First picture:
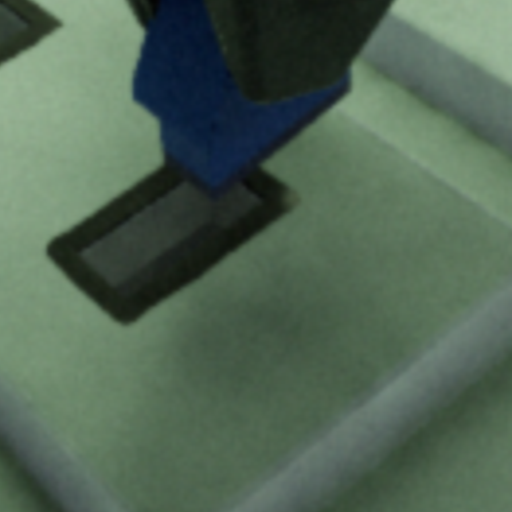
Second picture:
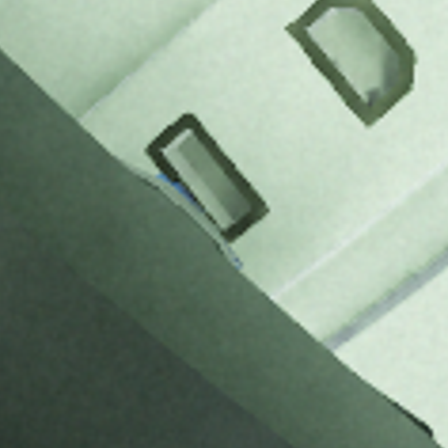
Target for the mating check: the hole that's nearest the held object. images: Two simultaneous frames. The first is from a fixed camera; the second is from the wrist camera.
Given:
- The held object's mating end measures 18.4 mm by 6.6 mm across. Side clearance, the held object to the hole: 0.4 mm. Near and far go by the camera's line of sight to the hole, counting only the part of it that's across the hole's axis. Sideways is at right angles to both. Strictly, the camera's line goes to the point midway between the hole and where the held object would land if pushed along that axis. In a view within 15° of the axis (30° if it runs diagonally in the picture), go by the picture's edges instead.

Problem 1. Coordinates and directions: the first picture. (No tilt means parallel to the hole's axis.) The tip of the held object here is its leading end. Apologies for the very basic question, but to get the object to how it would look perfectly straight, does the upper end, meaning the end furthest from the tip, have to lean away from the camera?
Yes
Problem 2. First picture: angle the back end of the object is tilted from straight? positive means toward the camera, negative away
+5°
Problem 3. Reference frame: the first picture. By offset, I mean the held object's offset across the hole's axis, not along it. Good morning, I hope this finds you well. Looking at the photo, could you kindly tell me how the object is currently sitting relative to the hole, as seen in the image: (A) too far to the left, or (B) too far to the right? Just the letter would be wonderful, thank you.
B
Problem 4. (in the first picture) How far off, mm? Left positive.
-7.8 mm
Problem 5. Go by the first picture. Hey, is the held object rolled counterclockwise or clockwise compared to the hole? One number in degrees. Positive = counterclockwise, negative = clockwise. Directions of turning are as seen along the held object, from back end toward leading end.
+1
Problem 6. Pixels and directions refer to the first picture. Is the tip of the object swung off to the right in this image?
Yes.
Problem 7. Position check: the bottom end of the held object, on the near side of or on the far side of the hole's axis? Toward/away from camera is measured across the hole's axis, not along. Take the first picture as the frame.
far side
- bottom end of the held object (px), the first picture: (257, 126)
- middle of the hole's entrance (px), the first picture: (171, 224)
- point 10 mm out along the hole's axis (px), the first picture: (171, 160)
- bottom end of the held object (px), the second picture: (198, 235)
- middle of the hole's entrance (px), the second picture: (205, 179)
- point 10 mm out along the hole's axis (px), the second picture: (191, 186)
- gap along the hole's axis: 12.6 mm
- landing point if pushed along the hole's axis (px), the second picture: (215, 223)
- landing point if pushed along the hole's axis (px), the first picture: (251, 209)
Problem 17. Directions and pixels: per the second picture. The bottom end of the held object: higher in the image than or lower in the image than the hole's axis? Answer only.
lower
